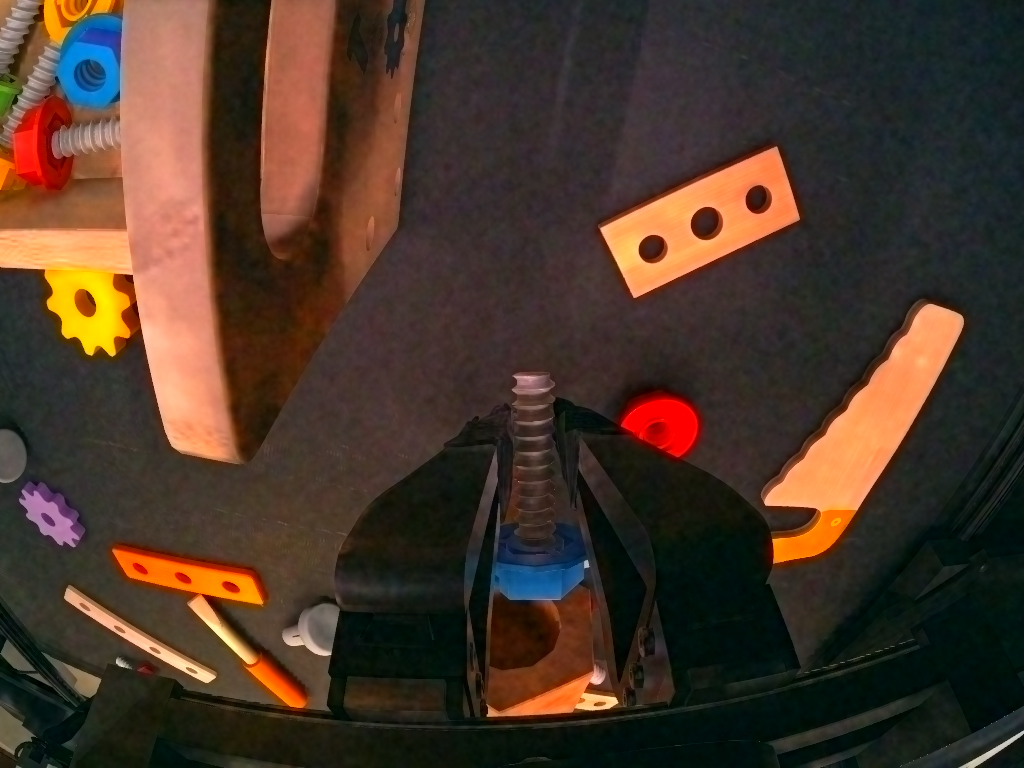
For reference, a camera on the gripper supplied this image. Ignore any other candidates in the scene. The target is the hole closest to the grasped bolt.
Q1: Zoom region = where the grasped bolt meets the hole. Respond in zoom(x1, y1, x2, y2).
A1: zoom(300, 270, 780, 750)
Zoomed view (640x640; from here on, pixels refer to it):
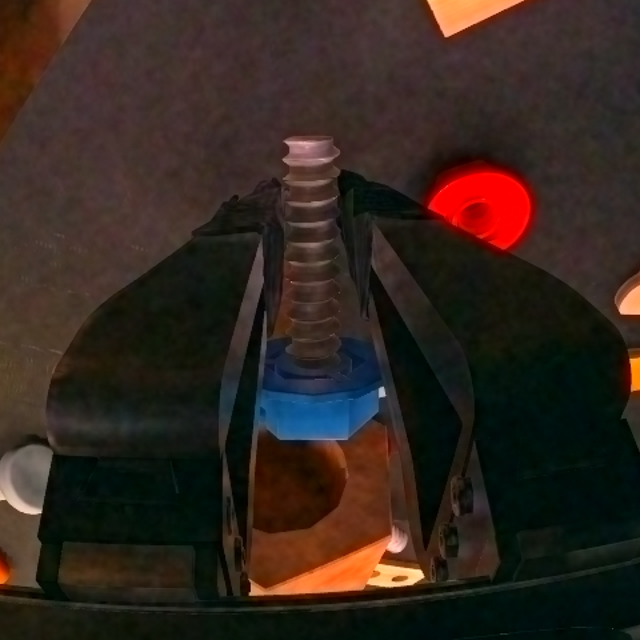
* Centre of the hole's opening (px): (274, 468)
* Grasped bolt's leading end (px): (313, 415)
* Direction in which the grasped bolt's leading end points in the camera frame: [0.02, 1.00, 0.09]
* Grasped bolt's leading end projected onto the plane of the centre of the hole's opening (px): (300, 465)
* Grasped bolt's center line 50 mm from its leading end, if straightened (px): (356, 241)

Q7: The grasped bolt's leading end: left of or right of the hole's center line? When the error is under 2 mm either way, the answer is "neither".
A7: Right

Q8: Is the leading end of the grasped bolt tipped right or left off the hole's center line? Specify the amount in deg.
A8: Right, 12.0°

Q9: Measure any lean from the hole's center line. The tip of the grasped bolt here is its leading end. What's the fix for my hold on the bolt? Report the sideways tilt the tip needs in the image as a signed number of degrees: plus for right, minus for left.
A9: -12.0°

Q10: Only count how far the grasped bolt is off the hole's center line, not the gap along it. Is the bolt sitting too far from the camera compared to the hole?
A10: Yes

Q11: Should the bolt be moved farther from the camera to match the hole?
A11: No

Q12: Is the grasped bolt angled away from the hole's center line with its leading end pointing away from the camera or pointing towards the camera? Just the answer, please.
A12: Towards

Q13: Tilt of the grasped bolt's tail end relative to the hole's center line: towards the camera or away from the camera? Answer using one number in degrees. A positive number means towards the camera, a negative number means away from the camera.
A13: -26.2
